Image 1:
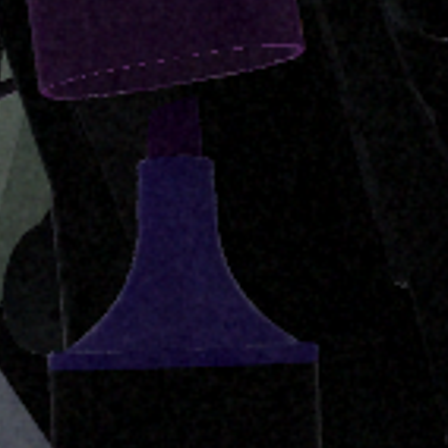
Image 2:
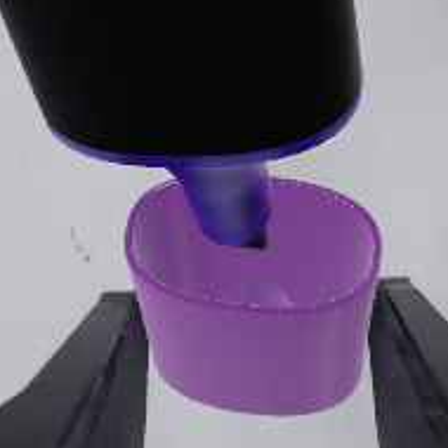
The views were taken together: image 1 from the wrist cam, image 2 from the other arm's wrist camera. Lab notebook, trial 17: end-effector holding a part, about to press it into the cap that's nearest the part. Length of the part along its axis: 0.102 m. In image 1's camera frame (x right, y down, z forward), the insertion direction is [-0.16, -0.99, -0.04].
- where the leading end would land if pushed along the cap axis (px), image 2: [245, 255]
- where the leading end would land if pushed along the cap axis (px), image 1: [170, 76]
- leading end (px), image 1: [173, 96]
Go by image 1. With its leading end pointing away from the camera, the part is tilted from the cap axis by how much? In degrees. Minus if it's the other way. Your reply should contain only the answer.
1.0
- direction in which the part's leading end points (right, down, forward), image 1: [-0.04, -1.00, -0.02]
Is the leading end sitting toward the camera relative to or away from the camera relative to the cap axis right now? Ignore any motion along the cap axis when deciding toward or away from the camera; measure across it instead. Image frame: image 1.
away
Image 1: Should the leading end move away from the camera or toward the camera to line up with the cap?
toward
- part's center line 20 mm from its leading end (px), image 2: [213, 128]
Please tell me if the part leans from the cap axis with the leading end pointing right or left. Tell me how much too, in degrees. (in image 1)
6.9° right
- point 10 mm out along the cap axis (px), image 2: [249, 189]
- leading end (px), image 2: [245, 246]
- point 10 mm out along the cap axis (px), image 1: [188, 170]
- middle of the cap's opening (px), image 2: [252, 240]
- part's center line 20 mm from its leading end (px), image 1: [181, 290]
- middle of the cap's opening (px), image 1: [172, 72]
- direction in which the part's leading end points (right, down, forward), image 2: [0.15, 0.64, 0.75]
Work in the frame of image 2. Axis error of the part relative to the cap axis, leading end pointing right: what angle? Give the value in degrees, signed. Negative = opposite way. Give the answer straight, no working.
6.3
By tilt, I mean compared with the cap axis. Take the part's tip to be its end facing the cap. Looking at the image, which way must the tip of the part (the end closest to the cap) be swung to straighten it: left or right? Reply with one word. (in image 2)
left
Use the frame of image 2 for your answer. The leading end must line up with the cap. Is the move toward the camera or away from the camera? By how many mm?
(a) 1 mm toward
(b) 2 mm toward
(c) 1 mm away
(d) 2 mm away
d
